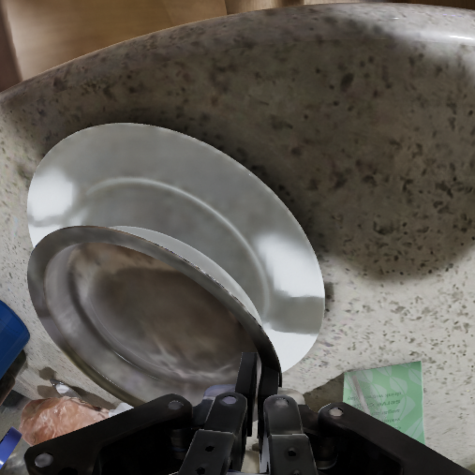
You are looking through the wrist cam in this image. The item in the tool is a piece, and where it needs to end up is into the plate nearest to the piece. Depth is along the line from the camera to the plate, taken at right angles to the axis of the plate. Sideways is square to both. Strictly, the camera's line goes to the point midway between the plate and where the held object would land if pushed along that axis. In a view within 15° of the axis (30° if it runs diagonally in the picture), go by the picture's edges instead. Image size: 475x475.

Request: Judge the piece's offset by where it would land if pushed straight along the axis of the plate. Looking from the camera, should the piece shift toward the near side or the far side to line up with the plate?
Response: Far side

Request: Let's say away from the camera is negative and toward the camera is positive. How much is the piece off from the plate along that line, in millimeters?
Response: +28.8 mm

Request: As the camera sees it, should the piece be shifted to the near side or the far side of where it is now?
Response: the far side

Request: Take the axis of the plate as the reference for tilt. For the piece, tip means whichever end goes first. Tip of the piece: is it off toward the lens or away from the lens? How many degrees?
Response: Away from the lens, 3.5°

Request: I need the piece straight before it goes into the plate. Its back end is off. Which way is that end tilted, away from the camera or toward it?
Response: Toward the camera.

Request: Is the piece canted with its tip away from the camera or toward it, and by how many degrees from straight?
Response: Tip away from the camera, 3.5°

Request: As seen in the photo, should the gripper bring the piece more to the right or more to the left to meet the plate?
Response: It should bring it more to the left.
